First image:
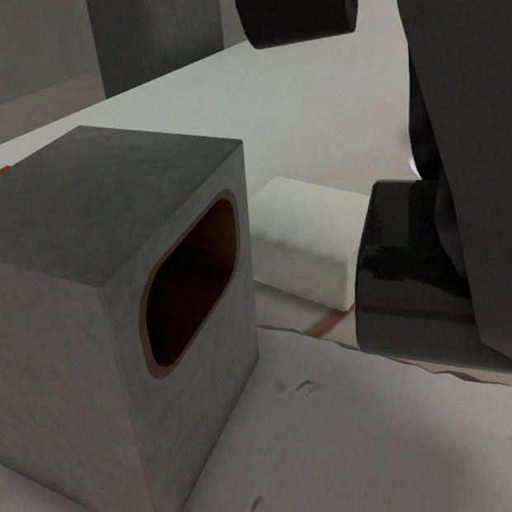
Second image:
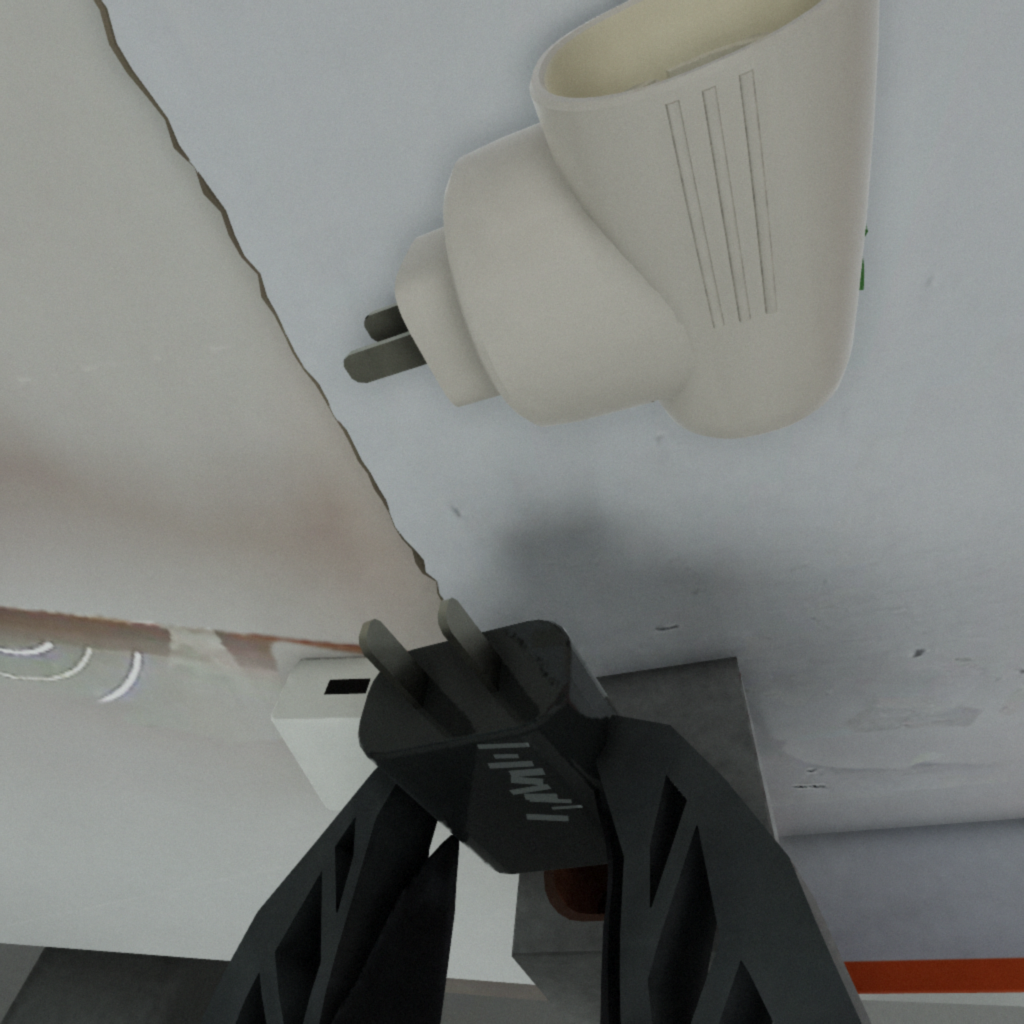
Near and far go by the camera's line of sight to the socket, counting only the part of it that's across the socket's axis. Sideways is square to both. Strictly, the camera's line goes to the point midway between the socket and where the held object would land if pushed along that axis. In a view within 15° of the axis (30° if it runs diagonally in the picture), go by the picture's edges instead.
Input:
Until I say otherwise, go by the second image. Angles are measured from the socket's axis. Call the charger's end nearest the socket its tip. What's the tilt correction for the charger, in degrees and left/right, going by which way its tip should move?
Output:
6° left

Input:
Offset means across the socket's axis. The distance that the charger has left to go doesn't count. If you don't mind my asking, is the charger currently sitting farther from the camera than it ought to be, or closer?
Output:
closer

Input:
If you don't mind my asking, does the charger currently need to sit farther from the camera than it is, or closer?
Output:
farther

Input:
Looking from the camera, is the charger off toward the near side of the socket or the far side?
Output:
Near side

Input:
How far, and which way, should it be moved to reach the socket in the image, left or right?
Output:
8.8 mm right

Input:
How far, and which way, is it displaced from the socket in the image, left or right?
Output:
8.8 mm left

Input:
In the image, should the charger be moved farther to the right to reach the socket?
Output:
Yes
